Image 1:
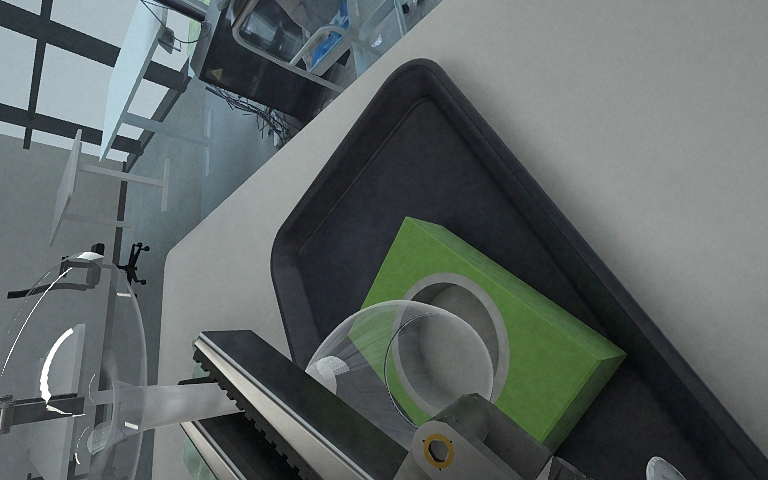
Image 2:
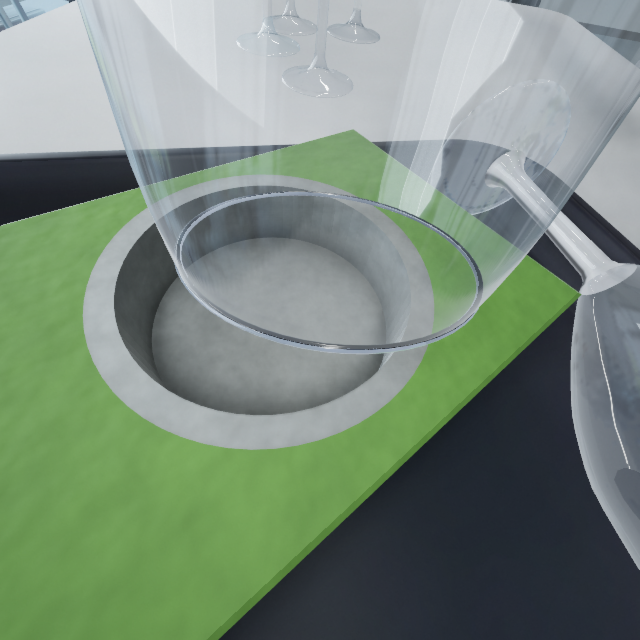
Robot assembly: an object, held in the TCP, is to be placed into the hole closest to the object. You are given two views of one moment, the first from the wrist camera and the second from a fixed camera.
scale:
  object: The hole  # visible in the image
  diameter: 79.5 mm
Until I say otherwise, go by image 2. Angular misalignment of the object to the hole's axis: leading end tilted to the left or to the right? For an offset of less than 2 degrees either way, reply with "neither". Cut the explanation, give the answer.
neither

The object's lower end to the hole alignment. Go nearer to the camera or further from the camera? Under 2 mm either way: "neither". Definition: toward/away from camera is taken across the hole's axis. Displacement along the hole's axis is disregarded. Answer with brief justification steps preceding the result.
Image 2: leading end at (331, 247), hole at (272, 270)
Image 1: leading end at (435, 371), hole at (442, 344)
Let g be the gap along the axis, d the offset away from image 2's camera, and s the offset to the right in image 2
s ≈ 15.3 mm
In image 2 it looks 5.3 mm out along the axis: 0.66 g + 0.74 d - 0.1 s = 5.3
In image 1 it looks 6.2 mm out along the axis: 0.61 g - 0.78 d - 0.13 s = 6.2
Solving: g = 11.8 mm, d = -1.3 mm
=> neither

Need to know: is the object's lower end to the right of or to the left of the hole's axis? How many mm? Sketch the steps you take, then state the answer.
Leading end at (331, 247), hole at (272, 270)
Gap along the axis ≈ 11.9 mm
Pushed straight in, it lands at (326, 278)
Its miss has a component of 54.5 px to the right
Scale that way ≈ 3.55 px/mm
Offset = 54.5 / 3.55 = 15.4 mm
=> Right, 15.4 mm

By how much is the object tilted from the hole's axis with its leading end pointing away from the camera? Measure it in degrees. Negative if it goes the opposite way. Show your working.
If it were straight, the object would be seen about 47° from end-on
It's seen about 63° from end-on
Its tail end leans 63 - 47 = 16° further from the camera, so its leading end points nearer to the camera
=> -16
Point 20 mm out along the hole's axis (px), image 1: (422, 346)
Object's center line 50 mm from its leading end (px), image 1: (395, 376)
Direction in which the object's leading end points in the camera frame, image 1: [0.51, 0.23, 0.83]
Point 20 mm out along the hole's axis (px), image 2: (268, 210)
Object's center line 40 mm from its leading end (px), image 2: (365, 14)
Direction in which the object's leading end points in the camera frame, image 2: [-0.10, 0.74, 0.67]
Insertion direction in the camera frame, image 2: [-0.10, 0.53, 0.84]
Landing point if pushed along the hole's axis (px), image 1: (447, 369)
